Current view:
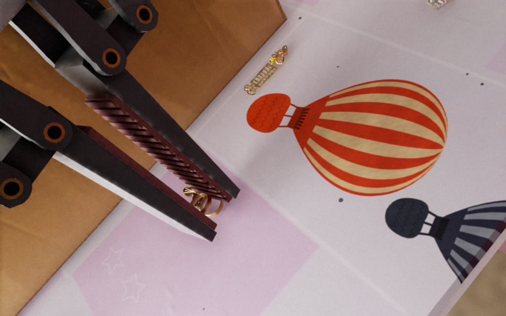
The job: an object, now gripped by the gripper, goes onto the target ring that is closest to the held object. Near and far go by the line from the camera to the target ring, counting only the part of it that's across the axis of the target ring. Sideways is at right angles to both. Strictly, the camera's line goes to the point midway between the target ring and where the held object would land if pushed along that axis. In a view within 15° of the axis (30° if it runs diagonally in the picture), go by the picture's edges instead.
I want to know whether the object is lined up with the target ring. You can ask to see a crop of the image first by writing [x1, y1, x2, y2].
[170, 180, 270, 280]
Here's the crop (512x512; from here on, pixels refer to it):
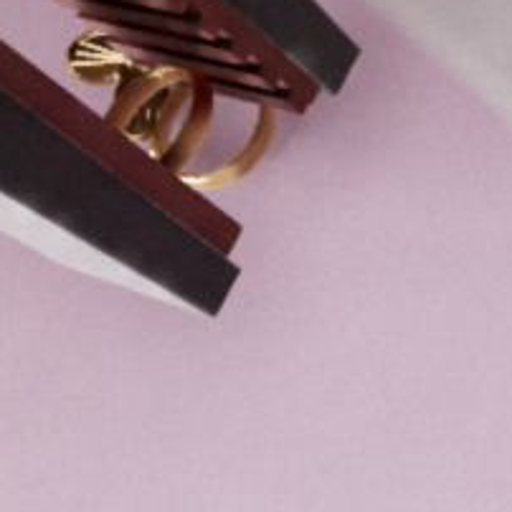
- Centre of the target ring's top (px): (204, 123)
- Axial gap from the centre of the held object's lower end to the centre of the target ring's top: 11.0 mm
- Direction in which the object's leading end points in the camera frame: [0.59, 0.57, 0.57]

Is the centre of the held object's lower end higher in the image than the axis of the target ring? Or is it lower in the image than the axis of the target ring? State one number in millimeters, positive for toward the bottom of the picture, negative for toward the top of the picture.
2.8

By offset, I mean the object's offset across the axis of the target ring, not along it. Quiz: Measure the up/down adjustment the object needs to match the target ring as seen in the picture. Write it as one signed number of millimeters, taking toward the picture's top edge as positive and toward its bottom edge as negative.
+2.8 mm
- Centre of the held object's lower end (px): (163, 130)
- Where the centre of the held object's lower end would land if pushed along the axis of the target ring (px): (224, 178)

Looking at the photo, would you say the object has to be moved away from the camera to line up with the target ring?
Yes

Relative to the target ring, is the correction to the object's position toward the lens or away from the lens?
Away from the lens

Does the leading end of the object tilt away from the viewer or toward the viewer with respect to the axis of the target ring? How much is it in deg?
16° toward
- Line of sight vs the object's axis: 56°
